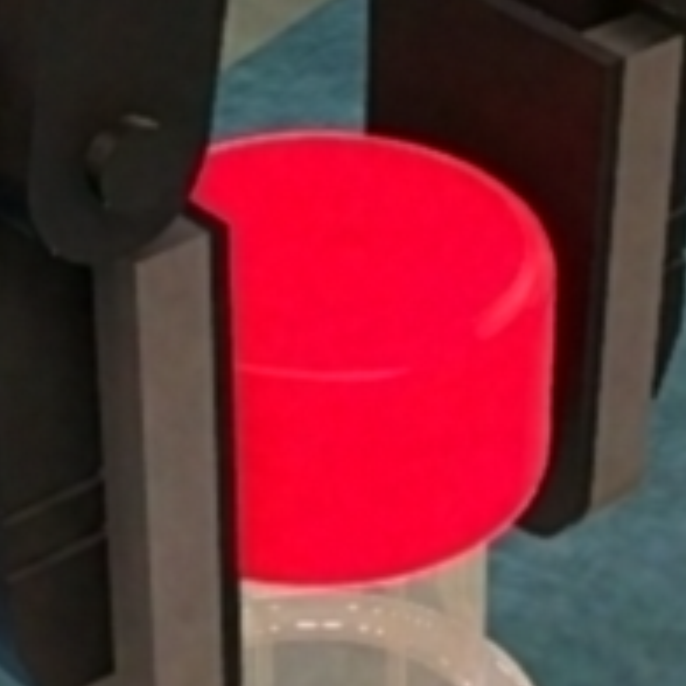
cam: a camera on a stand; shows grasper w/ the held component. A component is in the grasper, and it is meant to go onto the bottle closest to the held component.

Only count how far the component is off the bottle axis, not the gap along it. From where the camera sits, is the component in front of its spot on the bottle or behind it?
behind

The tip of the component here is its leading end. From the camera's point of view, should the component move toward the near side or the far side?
Toward the near side.

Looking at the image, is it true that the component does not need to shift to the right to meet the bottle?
Yes
